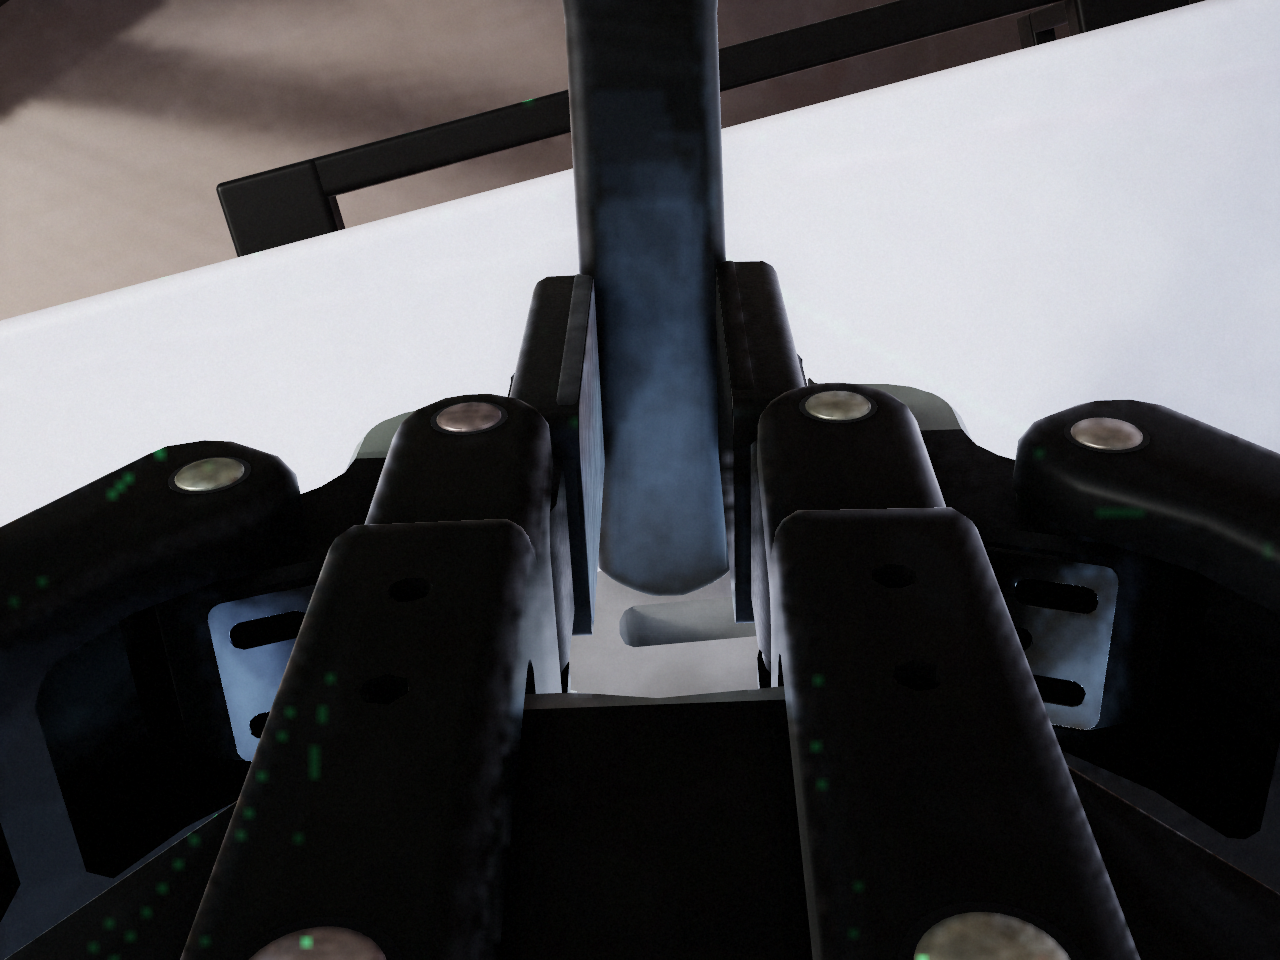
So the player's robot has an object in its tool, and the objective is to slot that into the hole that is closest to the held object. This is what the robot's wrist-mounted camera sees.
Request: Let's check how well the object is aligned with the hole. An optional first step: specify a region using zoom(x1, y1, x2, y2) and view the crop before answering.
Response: zoom(380, 70, 1040, 730)
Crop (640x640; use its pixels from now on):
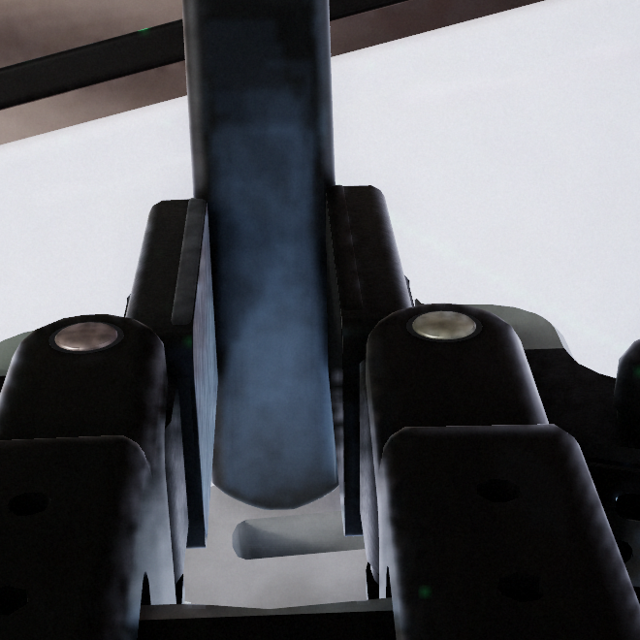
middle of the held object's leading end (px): (278, 506)

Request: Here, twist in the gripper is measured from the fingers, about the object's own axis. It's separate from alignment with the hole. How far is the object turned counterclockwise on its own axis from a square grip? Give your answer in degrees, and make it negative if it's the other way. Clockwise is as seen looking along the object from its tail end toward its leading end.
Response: -2
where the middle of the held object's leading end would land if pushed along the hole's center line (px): (281, 533)

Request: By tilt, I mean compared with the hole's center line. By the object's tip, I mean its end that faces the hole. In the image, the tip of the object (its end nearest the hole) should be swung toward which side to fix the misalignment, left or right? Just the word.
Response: right

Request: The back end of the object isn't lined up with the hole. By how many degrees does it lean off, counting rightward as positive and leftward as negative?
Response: +3°
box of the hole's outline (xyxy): [232, 507, 405, 559]
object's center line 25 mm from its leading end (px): (271, 321)
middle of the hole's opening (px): (318, 532)
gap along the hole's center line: 4.0 mm

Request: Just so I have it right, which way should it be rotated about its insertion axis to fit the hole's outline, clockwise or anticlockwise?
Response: Anticlockwise
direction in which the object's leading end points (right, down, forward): [0.05, 0.87, 0.48]

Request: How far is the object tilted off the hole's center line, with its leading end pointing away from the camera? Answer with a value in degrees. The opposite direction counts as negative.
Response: +1

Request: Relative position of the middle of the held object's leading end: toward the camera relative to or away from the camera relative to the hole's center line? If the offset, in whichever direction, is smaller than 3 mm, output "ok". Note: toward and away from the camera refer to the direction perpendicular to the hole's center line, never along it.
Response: ok
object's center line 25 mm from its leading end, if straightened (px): (259, 319)
